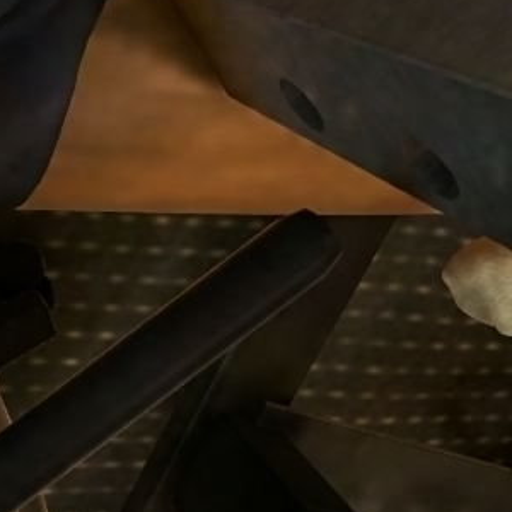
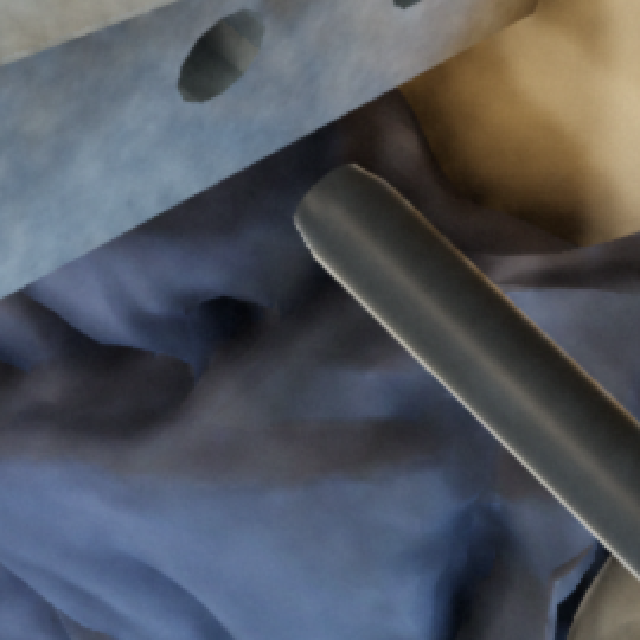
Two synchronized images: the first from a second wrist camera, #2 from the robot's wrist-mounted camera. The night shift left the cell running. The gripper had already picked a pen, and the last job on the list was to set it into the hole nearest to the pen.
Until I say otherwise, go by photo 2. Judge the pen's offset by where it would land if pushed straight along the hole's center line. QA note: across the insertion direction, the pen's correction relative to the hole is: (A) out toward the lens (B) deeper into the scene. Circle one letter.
A
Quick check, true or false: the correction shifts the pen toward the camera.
True
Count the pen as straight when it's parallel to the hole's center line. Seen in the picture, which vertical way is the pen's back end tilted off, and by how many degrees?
Down, 4°
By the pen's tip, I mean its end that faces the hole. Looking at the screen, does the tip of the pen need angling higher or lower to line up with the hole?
Lower
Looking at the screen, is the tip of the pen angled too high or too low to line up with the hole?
Too high
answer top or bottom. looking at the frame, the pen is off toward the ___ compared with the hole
bottom
